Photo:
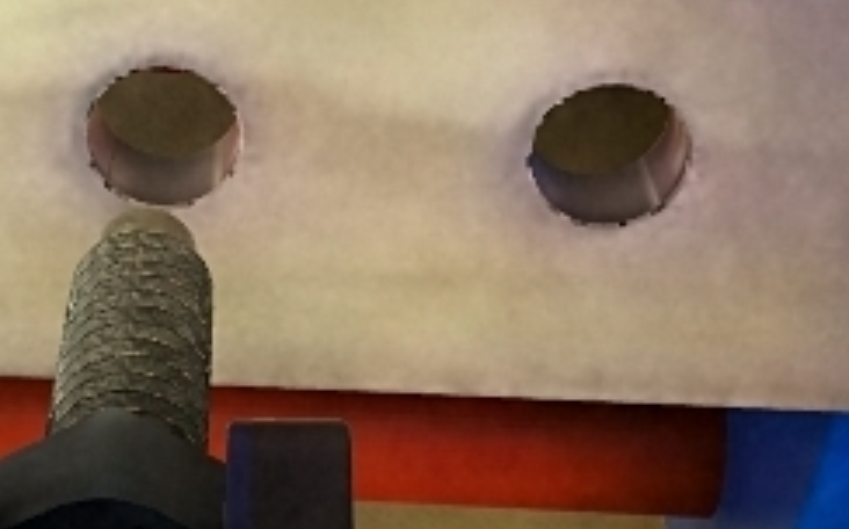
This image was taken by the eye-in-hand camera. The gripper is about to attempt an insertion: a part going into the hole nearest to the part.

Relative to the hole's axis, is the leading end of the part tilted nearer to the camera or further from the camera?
Further

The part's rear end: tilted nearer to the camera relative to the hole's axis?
Yes
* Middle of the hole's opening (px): x=163, y=138
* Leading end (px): x=146, y=249
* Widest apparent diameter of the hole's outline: 154 px
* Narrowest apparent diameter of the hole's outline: 138 px
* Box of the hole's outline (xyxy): [86, 69, 239, 206]
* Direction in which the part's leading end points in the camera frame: [0.05, -0.37, 0.93]
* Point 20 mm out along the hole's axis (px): x=150, y=242
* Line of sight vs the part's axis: 26.7°
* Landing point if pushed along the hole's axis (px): x=161, y=134
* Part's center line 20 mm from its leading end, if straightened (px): x=130, y=380
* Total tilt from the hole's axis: 2.3°
